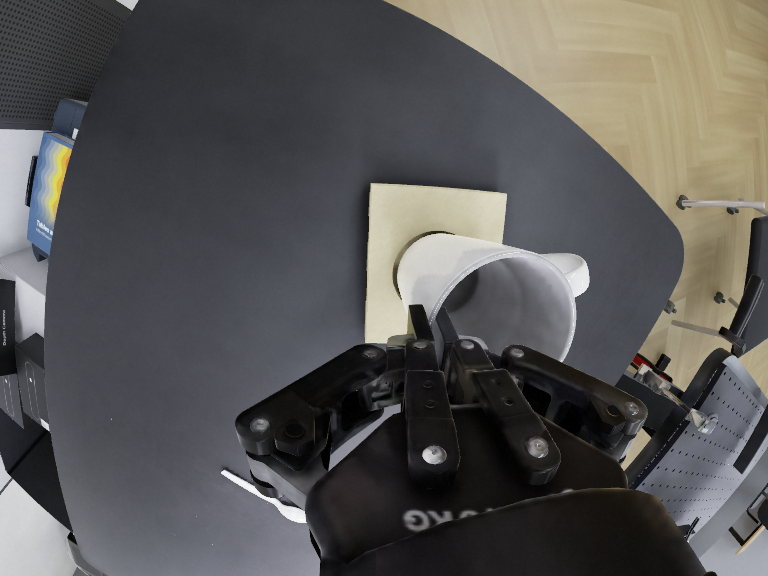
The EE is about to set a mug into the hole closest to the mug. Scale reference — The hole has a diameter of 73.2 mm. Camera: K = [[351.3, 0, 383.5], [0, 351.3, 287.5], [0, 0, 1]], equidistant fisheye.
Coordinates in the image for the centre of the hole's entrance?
(436, 274)
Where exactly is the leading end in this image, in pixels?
(438, 275)
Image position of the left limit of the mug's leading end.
(397, 276)
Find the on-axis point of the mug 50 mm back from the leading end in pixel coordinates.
(457, 292)
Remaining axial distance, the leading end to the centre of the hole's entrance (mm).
5.4 mm
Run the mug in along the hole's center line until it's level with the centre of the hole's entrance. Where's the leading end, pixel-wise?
(437, 273)
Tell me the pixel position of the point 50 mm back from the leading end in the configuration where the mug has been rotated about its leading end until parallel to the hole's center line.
(454, 294)
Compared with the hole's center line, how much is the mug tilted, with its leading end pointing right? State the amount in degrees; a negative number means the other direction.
-2.3
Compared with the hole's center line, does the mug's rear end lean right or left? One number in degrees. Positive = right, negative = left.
+2.3
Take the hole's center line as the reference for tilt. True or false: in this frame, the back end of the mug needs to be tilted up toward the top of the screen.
False
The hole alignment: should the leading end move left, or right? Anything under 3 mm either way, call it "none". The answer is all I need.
none
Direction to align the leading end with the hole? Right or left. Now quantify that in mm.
left, 0.7 mm
